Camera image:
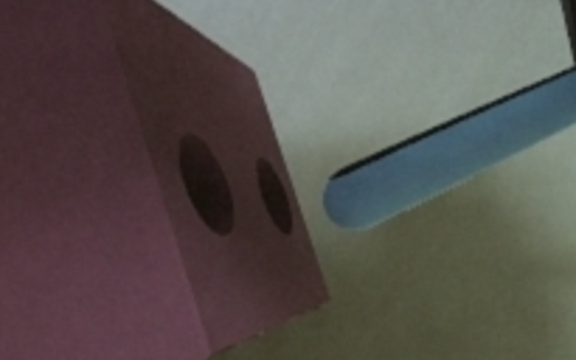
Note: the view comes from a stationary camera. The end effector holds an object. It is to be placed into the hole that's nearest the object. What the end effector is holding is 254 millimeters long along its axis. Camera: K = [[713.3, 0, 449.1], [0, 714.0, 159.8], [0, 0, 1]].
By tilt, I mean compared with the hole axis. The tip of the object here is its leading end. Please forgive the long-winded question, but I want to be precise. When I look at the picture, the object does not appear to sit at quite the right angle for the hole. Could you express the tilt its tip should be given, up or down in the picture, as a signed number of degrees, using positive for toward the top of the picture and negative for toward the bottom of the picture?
+4°

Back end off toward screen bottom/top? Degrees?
Toward screen top, 4°

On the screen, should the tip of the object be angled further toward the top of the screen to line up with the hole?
Yes

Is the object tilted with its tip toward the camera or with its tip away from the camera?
It's tilted 8° with its tip away from the camera.

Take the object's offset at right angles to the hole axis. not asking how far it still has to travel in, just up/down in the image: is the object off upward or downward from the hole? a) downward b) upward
a

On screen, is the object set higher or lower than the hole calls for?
lower

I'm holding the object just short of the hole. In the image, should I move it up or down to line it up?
up

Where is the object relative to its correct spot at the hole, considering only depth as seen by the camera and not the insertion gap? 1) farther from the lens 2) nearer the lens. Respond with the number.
1
